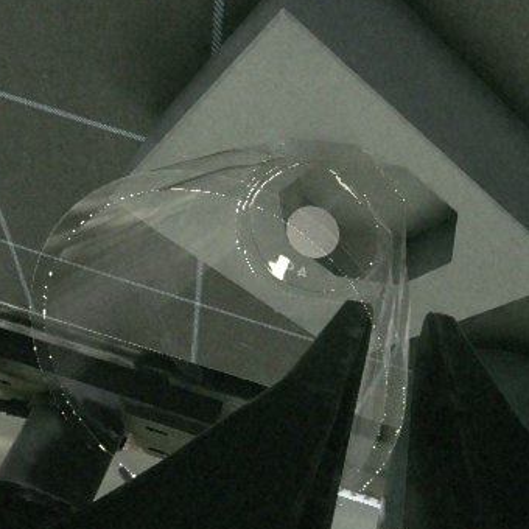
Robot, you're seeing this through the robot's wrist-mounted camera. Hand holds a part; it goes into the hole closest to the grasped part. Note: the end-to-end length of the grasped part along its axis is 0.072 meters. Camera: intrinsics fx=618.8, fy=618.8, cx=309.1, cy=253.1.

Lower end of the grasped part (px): [319, 224]
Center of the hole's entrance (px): [366, 227]
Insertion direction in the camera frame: [0.25, -0.76, 0.61]
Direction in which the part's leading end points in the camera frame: [0.27, -0.36, 0.89]
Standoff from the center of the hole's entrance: 16 mm
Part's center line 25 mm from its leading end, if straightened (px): [294, 300]
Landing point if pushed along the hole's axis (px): [333, 182]
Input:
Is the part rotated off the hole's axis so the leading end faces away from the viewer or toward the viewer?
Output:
Away
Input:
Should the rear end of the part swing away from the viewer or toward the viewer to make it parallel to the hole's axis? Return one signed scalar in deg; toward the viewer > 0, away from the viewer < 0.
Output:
-28
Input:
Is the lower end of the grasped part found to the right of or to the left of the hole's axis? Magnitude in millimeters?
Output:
13 mm left
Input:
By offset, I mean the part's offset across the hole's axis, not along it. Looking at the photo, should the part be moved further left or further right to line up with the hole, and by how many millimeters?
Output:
Further right, 13 mm
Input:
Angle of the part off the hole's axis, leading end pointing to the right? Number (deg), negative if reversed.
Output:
7
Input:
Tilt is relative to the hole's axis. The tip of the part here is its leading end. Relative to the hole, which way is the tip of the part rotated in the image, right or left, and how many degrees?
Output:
Right, 7 degrees
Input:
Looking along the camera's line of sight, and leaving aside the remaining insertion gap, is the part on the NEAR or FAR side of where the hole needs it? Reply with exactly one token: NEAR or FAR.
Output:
NEAR
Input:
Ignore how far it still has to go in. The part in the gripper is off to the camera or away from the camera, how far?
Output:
To the camera, 14 mm.
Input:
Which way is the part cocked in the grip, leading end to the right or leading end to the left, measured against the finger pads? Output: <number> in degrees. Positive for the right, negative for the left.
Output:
5
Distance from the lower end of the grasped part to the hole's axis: 19 mm
